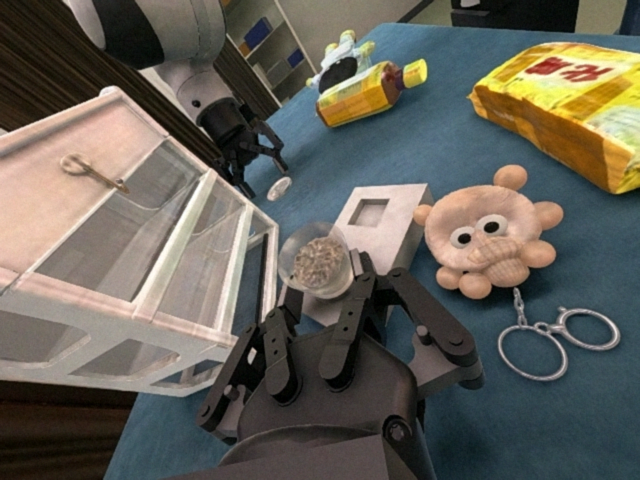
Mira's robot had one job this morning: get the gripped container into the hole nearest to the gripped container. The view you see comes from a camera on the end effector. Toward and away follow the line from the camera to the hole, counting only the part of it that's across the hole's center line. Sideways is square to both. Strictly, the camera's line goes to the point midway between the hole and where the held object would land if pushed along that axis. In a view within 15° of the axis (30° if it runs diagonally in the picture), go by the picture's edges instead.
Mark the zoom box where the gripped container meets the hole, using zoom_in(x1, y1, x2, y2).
zoom_in(270, 230, 370, 330)
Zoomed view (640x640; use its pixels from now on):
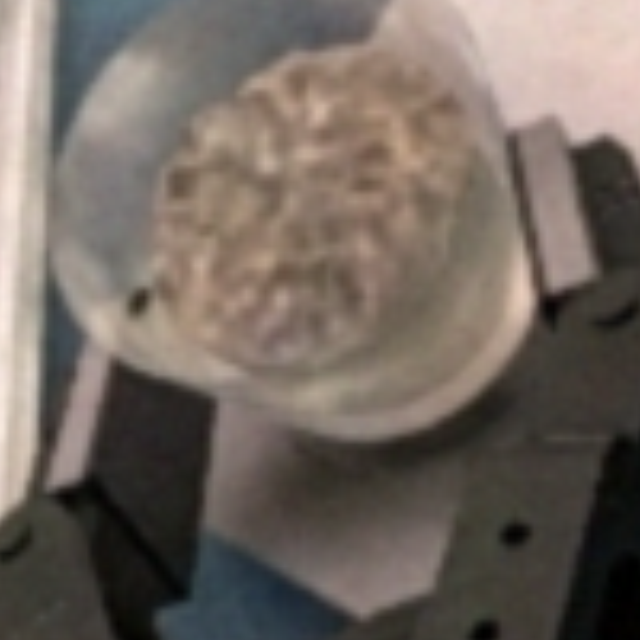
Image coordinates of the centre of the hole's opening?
[411, 301]
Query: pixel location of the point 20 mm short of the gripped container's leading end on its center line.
[325, 218]
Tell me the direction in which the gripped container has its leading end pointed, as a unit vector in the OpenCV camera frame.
[0.43, 0.52, 0.74]
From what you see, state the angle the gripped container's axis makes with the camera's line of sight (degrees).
34.0
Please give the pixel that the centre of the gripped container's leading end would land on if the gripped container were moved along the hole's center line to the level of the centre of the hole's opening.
[411, 302]
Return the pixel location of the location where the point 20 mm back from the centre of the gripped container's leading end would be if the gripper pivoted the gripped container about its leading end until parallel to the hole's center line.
[306, 212]
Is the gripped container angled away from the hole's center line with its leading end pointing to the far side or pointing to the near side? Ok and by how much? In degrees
9.4° to the far side
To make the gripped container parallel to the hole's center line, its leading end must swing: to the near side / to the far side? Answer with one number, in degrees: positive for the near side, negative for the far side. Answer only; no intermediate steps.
9.4
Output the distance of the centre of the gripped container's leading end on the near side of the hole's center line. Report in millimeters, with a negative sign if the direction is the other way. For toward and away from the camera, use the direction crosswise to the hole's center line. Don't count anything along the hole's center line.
0.1
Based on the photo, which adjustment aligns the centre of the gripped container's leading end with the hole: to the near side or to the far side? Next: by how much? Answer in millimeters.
0.1 mm to the far side
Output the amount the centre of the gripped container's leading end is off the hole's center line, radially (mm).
0.2
